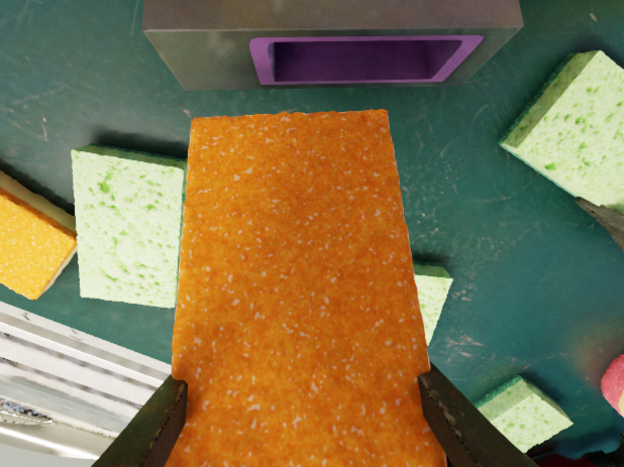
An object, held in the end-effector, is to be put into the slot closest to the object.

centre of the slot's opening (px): [359, 62]
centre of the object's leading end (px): [290, 125]
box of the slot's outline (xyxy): [266, 39, 465, 81]
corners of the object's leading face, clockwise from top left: [190, 113], [387, 106], [373, 135], [208, 142]
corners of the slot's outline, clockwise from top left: [266, 42], [465, 39], [432, 79], [272, 81]
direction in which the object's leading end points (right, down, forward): [-0.05, -0.94, 0.33]
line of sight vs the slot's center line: 57°
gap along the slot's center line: 29.8 mm
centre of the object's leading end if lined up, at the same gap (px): [364, 129]
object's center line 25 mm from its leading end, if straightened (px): [291, 190]
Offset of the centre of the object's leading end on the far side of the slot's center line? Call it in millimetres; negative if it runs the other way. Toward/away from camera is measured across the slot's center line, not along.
-9.3
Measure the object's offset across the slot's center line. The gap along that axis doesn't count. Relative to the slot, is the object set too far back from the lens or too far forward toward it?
Too far forward toward the lens, 9.3 mm.
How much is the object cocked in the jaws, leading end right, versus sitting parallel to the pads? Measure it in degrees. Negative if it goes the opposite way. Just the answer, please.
0
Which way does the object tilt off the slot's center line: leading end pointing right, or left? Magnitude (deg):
2° left
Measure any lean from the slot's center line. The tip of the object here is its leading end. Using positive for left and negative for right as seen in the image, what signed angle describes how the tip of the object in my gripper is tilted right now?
2°
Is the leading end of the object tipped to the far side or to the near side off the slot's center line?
far side
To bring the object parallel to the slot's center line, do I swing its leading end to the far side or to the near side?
near side
